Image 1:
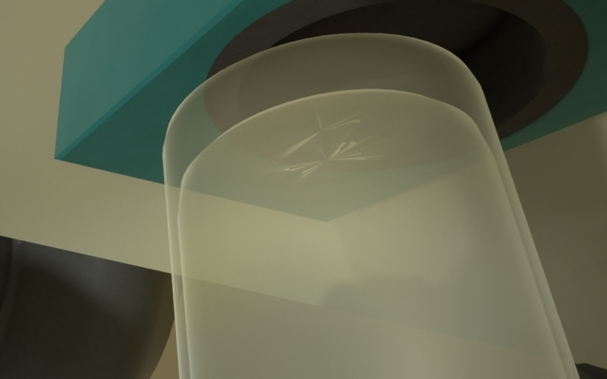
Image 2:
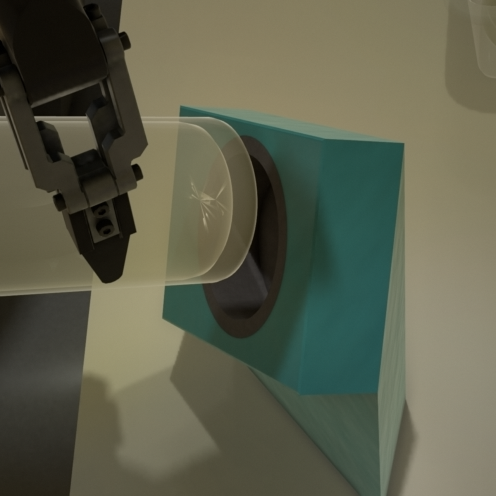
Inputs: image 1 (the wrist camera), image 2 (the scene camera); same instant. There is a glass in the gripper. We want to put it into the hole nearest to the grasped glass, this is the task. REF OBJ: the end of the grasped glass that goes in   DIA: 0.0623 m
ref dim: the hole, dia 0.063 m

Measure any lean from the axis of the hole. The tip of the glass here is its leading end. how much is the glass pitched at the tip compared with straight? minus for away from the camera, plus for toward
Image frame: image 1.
-2.0°
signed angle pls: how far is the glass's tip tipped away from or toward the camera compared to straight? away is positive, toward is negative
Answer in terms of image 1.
+2.0°
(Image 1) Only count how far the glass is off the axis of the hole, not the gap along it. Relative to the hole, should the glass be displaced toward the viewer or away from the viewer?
Away from the viewer
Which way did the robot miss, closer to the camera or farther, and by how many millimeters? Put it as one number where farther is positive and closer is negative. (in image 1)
-4 mm
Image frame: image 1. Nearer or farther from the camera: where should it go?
farther
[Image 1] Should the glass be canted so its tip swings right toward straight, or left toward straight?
Right
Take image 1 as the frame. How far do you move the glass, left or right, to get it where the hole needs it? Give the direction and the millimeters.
15 mm right
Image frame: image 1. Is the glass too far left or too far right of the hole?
left
